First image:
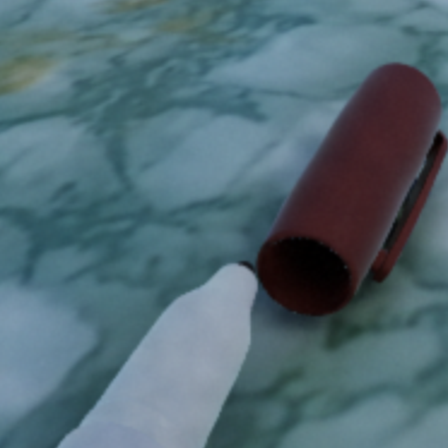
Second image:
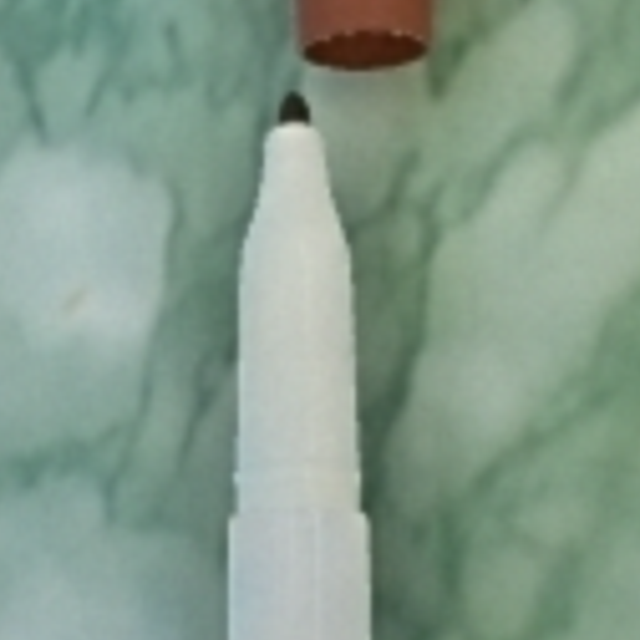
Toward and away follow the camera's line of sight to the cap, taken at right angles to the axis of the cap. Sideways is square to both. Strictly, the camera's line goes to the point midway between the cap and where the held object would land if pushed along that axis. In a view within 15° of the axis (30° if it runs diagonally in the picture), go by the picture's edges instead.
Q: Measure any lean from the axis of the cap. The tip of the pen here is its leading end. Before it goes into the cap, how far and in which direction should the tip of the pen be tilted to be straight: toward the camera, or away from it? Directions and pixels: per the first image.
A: 10° toward the camera
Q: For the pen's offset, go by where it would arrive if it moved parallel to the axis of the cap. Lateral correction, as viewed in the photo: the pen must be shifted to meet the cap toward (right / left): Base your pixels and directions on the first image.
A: Right
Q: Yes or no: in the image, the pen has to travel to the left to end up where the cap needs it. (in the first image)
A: No
